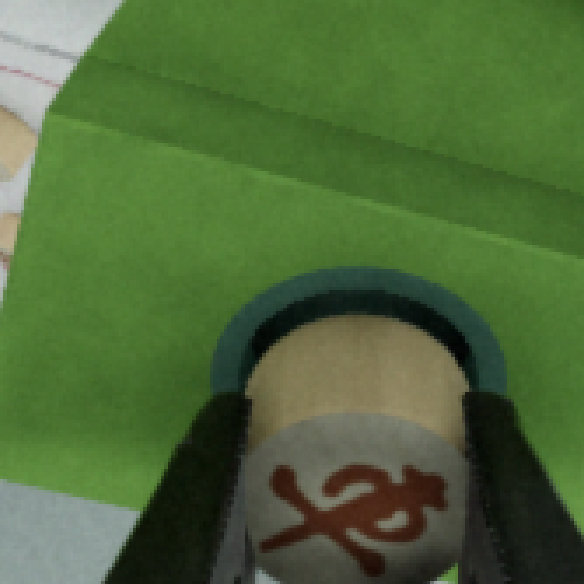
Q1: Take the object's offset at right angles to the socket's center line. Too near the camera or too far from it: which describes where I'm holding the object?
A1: Too near the camera.
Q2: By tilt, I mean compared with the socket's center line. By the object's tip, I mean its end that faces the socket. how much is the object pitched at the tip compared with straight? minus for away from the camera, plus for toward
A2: -2°
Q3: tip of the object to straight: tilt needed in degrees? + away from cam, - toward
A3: -2°
